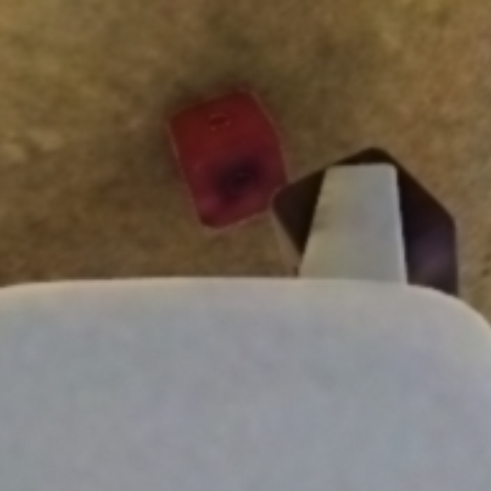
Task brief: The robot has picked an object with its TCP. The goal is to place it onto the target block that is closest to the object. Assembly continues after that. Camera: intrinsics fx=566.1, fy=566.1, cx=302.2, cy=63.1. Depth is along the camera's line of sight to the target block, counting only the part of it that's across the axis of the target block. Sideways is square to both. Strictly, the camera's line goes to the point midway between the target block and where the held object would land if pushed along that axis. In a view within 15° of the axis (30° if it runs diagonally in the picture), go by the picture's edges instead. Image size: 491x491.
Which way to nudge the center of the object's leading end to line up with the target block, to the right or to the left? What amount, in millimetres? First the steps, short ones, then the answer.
Leading end at (331, 210), target block at (241, 185)
Gap along the axis ≈ 31.2 mm
Pushed straight on, it lands at (293, 150)
Its miss has a component of 62.0 px to the right
Scale that way ≈ 3.07 px/mm
Offset = 62.0 / 3.07 = 20.2 mm
Answer: 20.2 mm left
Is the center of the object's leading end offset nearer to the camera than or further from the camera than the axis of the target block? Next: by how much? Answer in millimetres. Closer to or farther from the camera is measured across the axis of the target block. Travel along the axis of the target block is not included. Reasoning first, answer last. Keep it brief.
Leading end at (331, 210), target block at (241, 185)
Gap along the axis ≈ 31.2 mm
Pushed straight on, it lands at (293, 150)
Its miss has a component of 4.6 px nearer to the camera
Scale that way ≈ 2.33 px/mm
Offset = 4.6 / 2.33 = 2.0 mm
Answer: 2.0 mm nearer
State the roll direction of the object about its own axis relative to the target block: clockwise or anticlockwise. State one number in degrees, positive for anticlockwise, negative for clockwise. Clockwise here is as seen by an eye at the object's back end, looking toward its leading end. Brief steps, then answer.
Across its leading end, its midline runs from (276, 236) to (383, 185)
Matched to the target block, that would run from (276, 235) to (383, 185)
So it's rolled about 1° anticlockwise
Answer: 1
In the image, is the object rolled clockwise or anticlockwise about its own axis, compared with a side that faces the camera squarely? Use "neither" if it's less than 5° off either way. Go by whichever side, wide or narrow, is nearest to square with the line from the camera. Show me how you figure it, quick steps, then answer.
Across its leading end, its midline runs from (276, 236) to (383, 185)
Square to the camera, that would run from (283, 248) to (378, 172)
So it's rolled about 19° clockwise
Answer: clockwise
